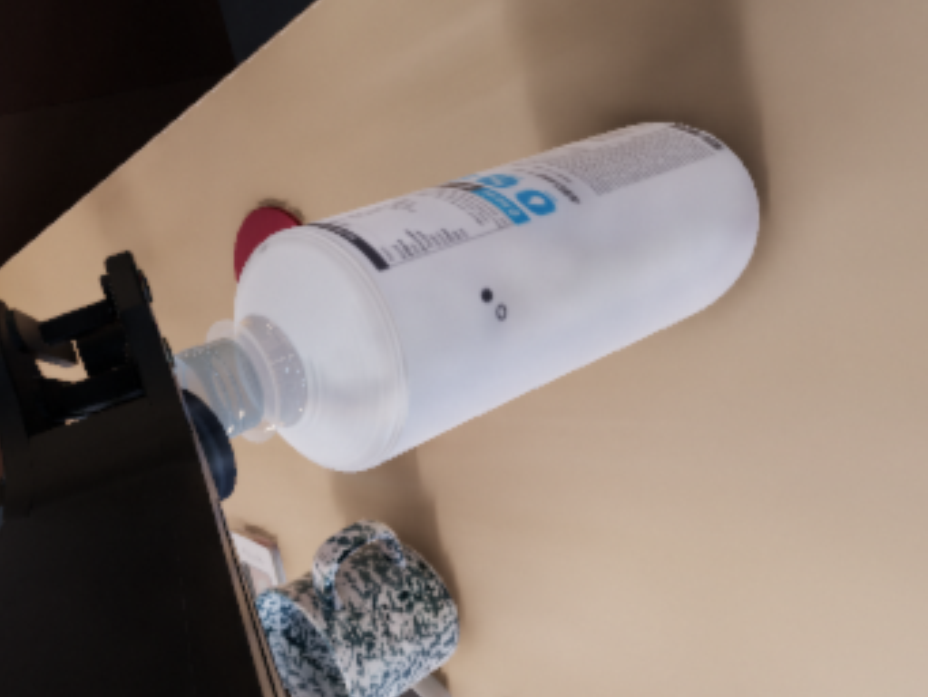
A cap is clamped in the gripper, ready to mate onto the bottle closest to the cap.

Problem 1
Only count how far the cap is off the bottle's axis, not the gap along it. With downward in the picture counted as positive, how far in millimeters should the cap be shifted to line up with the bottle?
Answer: -10 mm
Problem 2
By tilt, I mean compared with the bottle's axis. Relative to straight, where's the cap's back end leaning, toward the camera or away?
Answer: It's leaning toward the camera.
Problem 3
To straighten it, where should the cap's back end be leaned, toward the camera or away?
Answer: It should be leaned away from the camera.
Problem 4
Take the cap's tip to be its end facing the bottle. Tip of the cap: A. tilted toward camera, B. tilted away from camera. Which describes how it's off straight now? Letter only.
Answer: B
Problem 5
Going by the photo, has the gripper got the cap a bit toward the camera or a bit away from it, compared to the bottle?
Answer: A bit toward the camera, 4 mm.
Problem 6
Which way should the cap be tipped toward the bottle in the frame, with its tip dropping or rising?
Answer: dropping
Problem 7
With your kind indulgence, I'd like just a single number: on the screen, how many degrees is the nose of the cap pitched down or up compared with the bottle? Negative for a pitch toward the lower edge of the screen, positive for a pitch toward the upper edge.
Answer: +5°
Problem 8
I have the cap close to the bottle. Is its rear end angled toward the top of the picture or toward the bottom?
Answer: Bottom
